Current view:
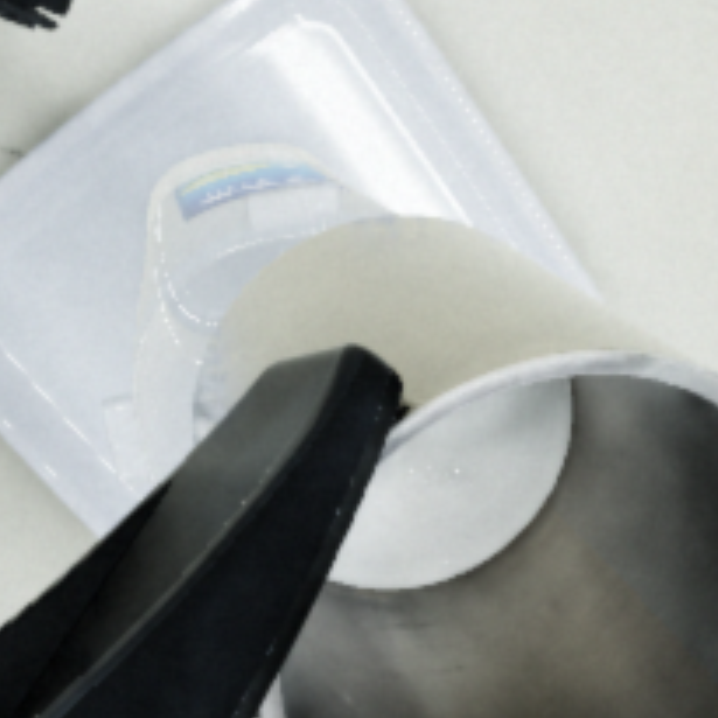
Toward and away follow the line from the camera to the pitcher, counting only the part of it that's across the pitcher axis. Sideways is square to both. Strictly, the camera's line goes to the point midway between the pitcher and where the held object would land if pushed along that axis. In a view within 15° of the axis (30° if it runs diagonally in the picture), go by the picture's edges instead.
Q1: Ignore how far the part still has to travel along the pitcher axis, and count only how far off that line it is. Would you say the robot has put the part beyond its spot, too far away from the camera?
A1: No
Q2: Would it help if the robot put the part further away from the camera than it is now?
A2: Yes
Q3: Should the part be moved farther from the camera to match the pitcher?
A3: Yes
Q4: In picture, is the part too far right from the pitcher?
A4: Yes
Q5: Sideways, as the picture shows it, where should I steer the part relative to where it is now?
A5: Further left
